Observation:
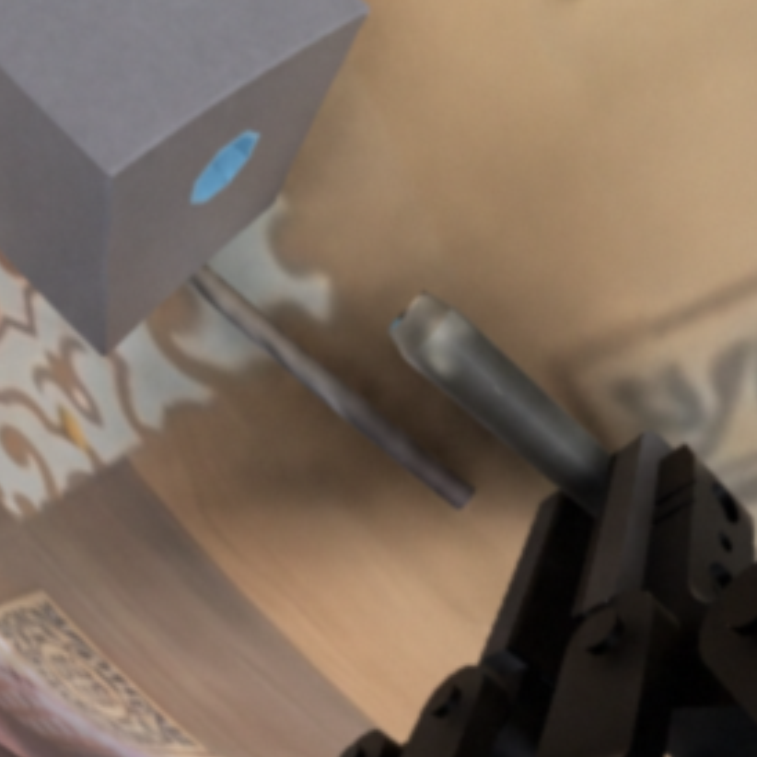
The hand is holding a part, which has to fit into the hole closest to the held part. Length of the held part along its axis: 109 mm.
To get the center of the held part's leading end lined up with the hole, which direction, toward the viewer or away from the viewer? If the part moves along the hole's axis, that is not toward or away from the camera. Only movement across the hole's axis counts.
toward
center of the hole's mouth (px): (224, 167)
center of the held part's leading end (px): (406, 310)
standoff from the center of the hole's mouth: 30.9 mm
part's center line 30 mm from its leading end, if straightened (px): (557, 446)
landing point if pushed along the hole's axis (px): (249, 168)
